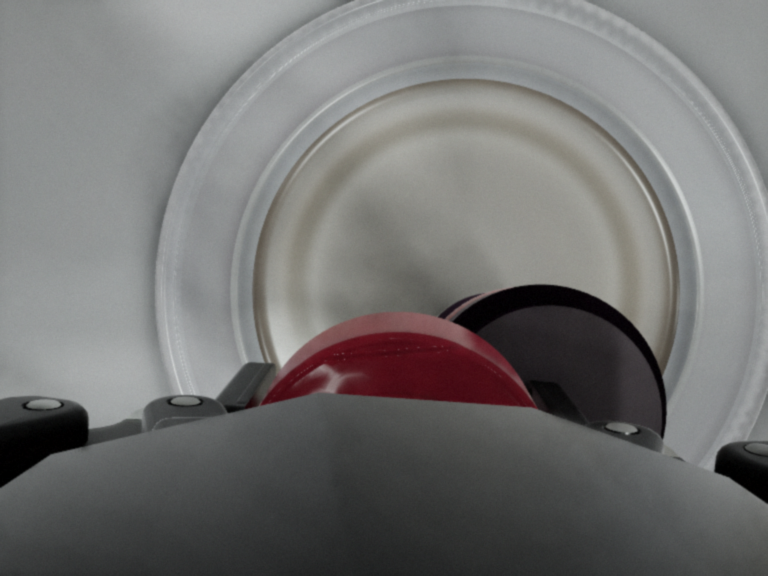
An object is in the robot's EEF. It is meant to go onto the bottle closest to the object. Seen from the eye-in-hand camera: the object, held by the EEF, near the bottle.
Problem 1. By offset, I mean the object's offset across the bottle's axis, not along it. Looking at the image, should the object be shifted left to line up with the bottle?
No
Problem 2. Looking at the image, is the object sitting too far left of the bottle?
Yes
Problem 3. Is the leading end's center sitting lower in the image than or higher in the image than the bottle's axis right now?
Lower
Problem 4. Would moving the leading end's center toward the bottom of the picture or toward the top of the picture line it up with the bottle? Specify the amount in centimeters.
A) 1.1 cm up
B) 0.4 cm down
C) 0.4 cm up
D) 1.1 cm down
C
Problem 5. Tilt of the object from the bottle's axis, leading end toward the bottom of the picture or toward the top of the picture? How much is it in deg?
Up, 7°
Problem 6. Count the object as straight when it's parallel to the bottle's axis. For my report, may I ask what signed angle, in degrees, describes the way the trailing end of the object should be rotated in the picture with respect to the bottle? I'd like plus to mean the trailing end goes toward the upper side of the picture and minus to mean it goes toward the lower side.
+7°
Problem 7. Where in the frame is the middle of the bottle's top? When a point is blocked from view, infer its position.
(550, 416)
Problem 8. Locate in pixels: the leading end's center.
(397, 453)
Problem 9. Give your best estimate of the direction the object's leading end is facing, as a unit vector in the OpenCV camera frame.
[0.02, -0.11, 0.99]
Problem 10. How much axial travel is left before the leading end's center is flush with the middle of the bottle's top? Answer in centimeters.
Can't tell exactly when looking along the axis: about 0.4 to 2.2 cm. A look from the side would settle it.
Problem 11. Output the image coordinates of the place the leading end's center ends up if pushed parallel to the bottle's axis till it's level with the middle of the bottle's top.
(398, 439)
